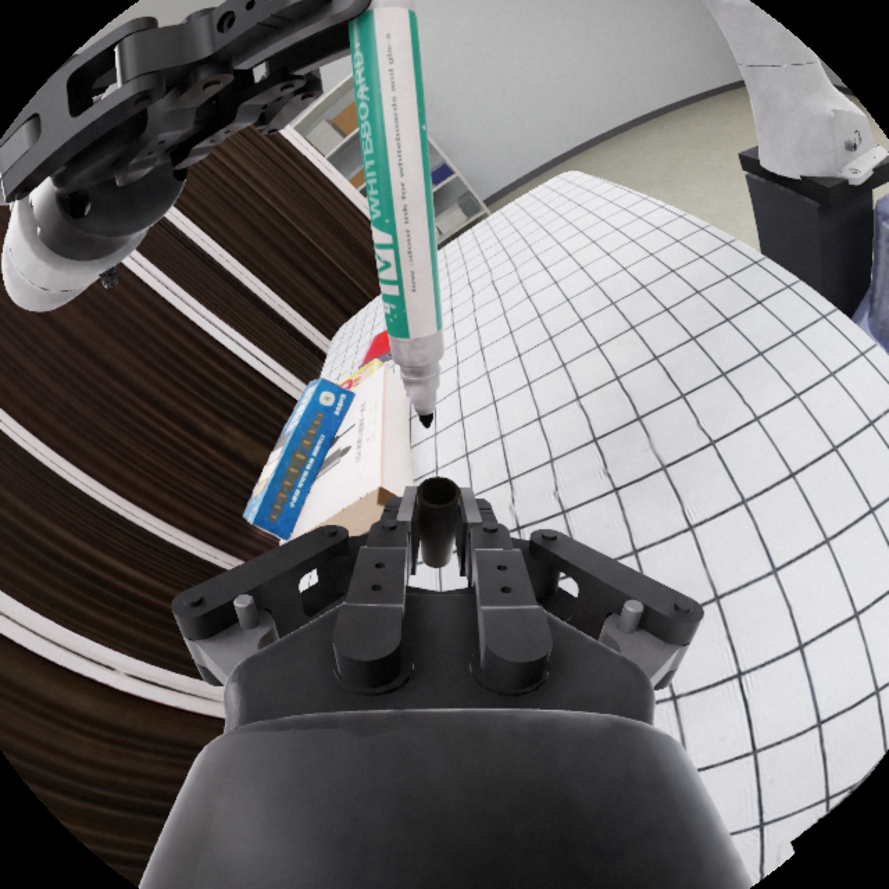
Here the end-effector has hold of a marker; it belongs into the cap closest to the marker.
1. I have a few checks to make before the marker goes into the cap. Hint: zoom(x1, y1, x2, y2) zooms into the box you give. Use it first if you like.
zoom(340, 360, 550, 570)
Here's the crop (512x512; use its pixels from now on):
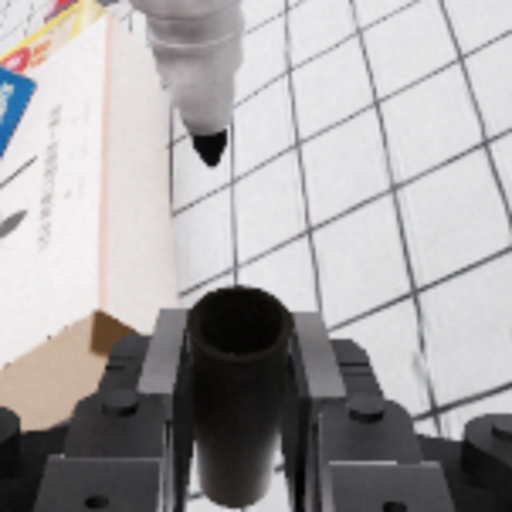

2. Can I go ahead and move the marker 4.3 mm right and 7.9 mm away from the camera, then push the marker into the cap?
No. That move goes the wrong way. Swing the marker's rear end 6 degrees right, pivoting on its leading end. Move the marker 4.3 mm right and 7.9 mm toward the camera. Then guide it straight in.
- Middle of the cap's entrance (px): (239, 321)
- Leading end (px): (212, 166)
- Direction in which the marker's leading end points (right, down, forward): [0.07, 0.75, 0.66]
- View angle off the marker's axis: 51 degrees
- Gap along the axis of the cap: 22.8 mm
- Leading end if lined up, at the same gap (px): (243, 203)
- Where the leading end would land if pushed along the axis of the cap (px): (212, 283)
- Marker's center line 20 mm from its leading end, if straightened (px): (214, 40)
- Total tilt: 6 degrees
